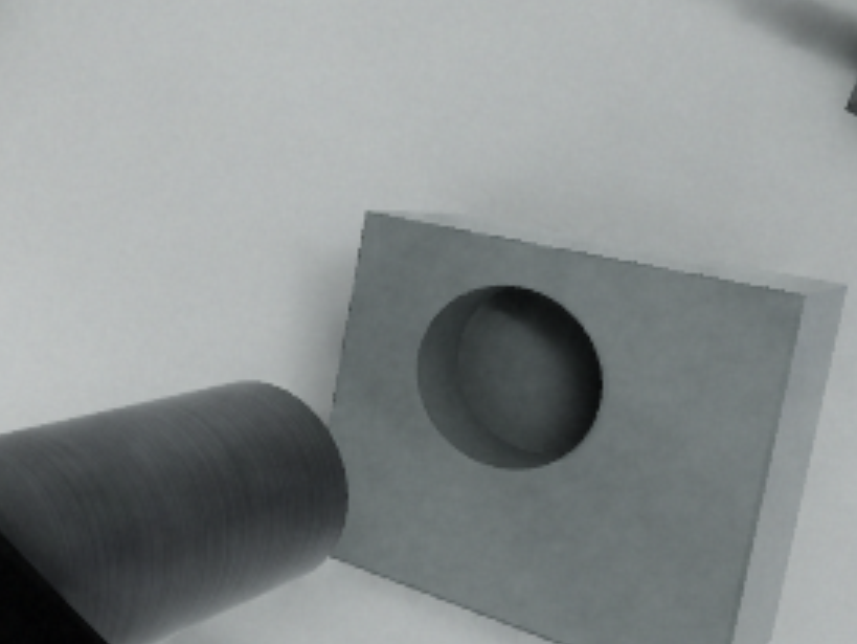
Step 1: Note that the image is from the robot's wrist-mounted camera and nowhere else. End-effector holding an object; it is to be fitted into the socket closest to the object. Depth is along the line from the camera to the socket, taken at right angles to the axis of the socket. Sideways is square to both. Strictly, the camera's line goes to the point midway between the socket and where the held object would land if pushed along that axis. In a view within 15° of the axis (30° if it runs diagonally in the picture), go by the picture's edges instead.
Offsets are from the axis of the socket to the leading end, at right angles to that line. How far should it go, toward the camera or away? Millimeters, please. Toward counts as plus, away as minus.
+22 mm
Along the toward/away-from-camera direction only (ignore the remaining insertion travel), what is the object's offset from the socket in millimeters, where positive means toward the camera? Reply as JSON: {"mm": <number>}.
{"mm": -22}
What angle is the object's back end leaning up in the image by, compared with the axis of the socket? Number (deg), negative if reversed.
-0.9
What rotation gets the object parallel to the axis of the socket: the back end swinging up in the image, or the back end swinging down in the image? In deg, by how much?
up, 0.9°
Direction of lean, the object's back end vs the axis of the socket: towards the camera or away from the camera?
away
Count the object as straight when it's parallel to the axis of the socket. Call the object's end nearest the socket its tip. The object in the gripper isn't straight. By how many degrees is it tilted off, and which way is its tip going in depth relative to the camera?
3.2°, tip toward the camera
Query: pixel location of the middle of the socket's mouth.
[505, 377]
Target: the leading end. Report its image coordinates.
[262, 479]
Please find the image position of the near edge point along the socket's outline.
[596, 350]
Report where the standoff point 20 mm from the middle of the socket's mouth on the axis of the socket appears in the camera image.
[456, 389]
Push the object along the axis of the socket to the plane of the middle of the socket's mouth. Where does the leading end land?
[392, 439]
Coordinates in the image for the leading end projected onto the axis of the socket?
[388, 407]
